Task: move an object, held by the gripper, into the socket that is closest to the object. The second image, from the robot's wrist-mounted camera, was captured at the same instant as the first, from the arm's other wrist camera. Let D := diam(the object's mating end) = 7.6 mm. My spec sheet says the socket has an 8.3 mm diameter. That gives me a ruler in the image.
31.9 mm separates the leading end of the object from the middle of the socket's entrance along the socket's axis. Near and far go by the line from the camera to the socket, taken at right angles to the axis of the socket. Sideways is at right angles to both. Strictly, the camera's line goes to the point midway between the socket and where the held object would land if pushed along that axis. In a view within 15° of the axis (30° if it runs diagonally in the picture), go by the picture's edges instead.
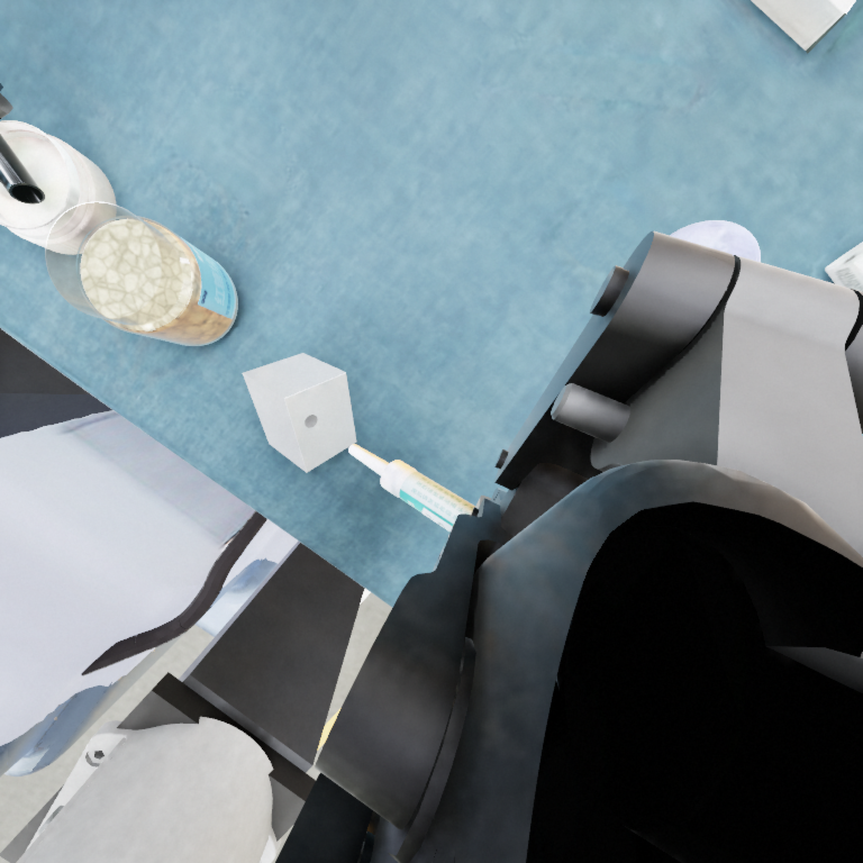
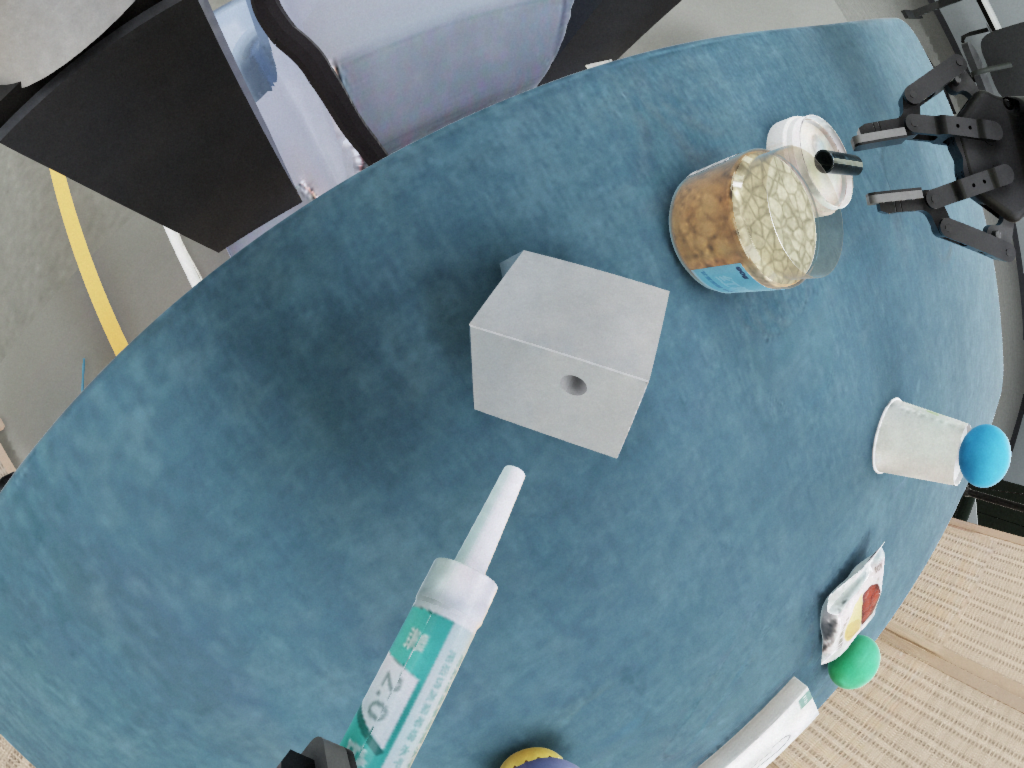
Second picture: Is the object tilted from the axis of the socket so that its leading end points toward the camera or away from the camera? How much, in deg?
Away, 1°

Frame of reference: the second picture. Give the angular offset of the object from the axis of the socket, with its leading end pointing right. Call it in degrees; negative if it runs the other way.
0

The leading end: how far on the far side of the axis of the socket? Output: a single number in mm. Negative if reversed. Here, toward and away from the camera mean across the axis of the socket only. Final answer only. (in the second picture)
+3.8
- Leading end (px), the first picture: (352, 448)
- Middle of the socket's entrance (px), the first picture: (311, 421)
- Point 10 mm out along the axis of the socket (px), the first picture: (321, 427)
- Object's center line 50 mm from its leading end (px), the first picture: (422, 493)
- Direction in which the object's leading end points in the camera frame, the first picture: [-0.78, -0.39, 0.50]
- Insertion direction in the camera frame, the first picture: [-0.79, -0.39, 0.48]
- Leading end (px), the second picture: (514, 472)
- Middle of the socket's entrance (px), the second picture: (573, 385)
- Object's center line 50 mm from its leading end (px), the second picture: (428, 650)
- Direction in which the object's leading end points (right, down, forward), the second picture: [0.37, -0.69, 0.62]
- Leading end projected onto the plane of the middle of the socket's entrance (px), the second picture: (554, 386)
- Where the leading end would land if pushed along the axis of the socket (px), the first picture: (317, 426)
